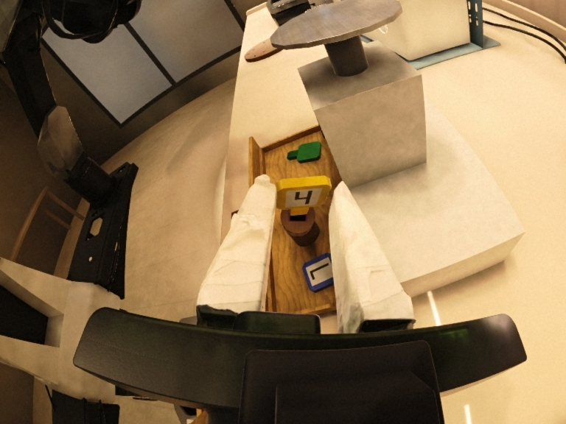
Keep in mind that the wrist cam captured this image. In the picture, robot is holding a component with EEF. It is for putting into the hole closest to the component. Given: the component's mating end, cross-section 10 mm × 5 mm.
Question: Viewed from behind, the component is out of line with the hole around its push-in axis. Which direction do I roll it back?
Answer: Clockwise
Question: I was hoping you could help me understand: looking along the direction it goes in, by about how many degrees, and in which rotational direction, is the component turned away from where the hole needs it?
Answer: 9° counterclockwise
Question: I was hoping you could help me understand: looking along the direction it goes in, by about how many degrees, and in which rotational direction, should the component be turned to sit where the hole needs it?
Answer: 9° clockwise
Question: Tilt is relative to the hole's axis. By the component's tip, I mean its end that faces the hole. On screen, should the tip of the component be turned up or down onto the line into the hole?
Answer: up
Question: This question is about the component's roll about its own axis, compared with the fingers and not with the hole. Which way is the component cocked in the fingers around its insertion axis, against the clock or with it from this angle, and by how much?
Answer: Against the clock, 10°
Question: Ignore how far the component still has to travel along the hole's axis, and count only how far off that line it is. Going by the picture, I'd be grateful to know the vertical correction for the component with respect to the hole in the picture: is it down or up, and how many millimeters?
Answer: Up, 2 mm
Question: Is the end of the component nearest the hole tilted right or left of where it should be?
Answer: left
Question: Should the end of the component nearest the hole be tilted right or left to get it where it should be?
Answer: right
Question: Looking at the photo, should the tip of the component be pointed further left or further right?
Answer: It should be pointed further right.
